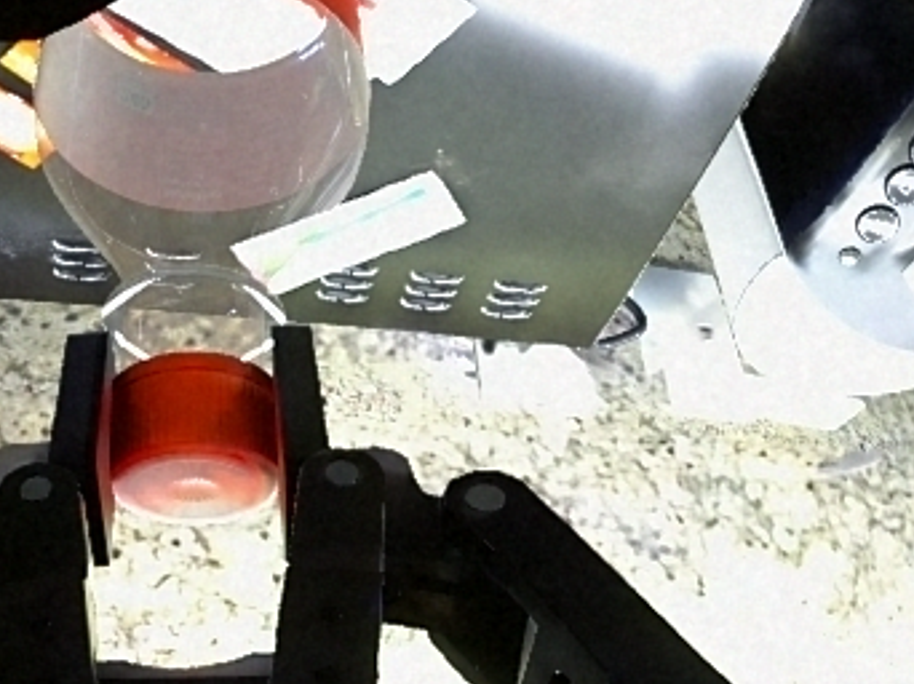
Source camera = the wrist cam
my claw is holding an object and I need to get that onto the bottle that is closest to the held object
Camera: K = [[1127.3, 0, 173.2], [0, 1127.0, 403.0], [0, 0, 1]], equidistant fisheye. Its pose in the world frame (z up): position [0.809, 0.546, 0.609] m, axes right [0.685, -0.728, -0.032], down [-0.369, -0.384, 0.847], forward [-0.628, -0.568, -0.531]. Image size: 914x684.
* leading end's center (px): (193, 400)
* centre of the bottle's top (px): (194, 328)
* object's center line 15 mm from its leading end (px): (193, 479)
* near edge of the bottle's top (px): (195, 270)
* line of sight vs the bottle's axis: 54°
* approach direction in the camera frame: [0.03, -0.85, 0.53]
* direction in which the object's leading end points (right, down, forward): [0.01, -0.85, 0.52]
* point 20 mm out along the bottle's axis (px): (191, 424)
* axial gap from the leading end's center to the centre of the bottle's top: 17.1 mm
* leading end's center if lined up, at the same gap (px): (191, 409)
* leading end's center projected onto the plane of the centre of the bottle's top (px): (196, 318)
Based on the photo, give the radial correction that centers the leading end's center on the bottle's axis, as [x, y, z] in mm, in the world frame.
[-2.4, -1.9, 0.0]
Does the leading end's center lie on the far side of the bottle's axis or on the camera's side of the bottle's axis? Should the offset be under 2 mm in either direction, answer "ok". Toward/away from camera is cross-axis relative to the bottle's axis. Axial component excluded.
camera's side
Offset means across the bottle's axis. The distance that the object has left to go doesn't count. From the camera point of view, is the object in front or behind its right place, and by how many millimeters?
In front, 3.0 mm
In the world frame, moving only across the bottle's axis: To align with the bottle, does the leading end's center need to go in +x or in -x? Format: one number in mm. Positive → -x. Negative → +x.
2.4
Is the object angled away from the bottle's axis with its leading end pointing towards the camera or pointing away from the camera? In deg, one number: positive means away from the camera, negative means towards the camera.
-1
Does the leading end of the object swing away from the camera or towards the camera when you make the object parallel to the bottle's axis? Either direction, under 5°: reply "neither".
neither
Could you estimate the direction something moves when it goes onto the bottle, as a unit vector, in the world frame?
[0.00, 0.00, -1.00]
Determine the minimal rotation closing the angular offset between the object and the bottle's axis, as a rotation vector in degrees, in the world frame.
[-1, 0, 0]
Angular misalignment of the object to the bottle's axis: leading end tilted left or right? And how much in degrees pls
left, 1°
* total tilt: 1°
